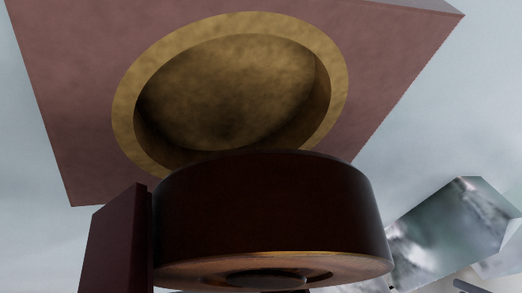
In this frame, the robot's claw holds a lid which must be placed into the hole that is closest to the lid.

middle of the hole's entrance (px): [237, 121]
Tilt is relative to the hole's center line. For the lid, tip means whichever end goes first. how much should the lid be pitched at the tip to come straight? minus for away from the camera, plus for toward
-6°
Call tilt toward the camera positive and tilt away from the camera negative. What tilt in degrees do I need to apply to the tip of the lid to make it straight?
-6°
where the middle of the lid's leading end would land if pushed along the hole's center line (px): [241, 132]
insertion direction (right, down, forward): [-0.22, -0.72, 0.66]
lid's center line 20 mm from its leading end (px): [263, 251]
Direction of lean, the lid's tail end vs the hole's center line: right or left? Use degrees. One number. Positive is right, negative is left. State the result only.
-12
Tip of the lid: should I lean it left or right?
Left.
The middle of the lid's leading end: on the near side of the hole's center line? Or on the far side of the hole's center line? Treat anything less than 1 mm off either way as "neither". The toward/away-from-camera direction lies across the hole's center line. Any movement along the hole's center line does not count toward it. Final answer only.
far side
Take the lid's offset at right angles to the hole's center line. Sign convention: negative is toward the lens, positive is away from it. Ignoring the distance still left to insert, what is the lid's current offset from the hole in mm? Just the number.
8
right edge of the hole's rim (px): [331, 93]
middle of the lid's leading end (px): [259, 196]
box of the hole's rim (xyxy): [133, 33, 331, 177]
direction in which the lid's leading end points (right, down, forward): [-0.03, -0.82, 0.57]
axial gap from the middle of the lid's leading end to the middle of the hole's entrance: 33 mm
